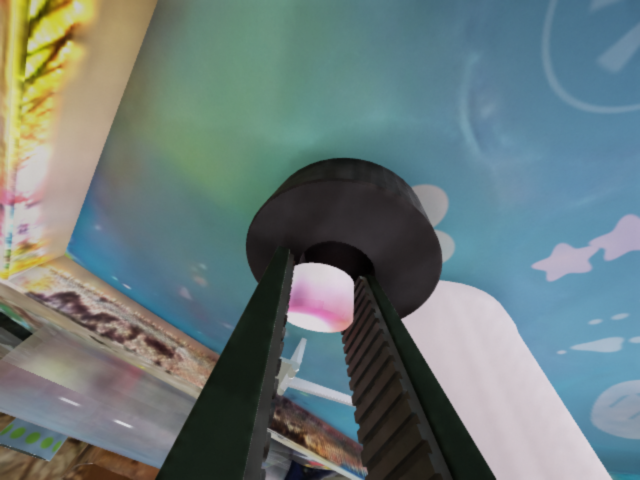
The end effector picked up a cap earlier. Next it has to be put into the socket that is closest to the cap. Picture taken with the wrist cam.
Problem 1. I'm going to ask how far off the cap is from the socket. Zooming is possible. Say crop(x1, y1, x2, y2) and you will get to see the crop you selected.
crop(220, 200, 390, 370)
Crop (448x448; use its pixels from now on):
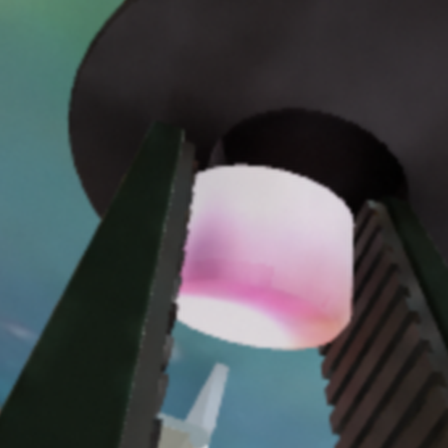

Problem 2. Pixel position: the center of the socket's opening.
(306, 191)

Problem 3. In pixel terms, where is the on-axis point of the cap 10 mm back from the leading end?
(256, 277)

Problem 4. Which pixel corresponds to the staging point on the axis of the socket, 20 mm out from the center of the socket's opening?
(289, 294)

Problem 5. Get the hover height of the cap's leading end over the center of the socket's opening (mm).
6

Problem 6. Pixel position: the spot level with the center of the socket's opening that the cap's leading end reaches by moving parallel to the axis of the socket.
(272, 187)

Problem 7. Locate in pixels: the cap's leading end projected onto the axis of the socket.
(301, 220)

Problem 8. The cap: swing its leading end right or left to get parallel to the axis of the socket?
right

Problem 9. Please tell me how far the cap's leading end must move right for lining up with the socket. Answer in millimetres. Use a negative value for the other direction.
6

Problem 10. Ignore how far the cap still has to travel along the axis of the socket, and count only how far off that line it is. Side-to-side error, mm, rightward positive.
-6 mm

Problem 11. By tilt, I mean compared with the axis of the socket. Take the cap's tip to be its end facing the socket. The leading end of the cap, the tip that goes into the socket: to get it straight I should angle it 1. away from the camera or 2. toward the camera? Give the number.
1

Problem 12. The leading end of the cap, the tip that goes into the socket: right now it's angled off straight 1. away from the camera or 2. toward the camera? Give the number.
2
